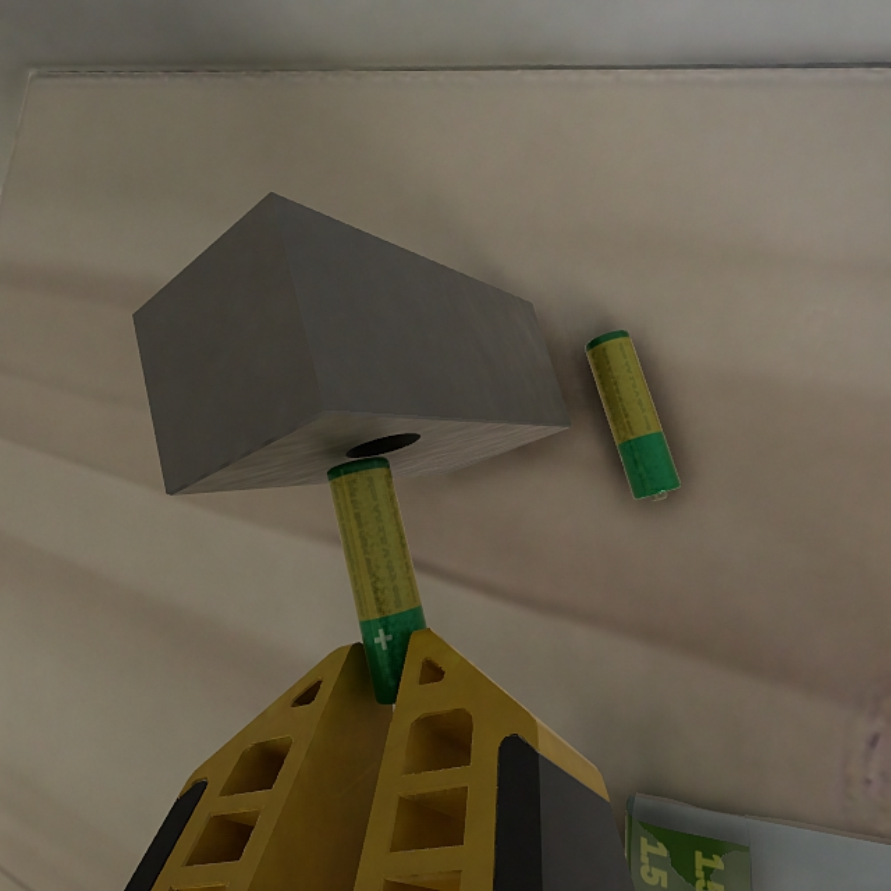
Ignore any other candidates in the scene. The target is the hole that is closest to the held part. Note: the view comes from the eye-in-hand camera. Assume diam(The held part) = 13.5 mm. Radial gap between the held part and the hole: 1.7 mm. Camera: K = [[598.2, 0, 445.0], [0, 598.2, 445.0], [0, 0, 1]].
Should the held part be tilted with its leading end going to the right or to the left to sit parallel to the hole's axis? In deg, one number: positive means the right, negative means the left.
-1

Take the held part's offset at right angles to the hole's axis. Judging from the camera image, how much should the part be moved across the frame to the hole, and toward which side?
6 mm toward the right

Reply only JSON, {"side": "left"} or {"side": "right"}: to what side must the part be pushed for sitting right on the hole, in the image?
{"side": "right"}

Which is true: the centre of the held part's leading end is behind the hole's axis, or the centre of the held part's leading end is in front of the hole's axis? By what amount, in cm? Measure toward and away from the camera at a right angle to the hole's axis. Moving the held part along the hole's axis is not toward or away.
0.0 cm
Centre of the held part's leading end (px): (356, 462)
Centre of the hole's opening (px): (383, 446)
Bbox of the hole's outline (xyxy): [345, 433, 420, 458]
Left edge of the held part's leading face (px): (325, 469)
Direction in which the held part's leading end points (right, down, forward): [-0.24, -0.96, 0.16]
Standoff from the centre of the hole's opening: 0.2 cm
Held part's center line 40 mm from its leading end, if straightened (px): (403, 648)
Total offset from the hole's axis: 0.6 cm
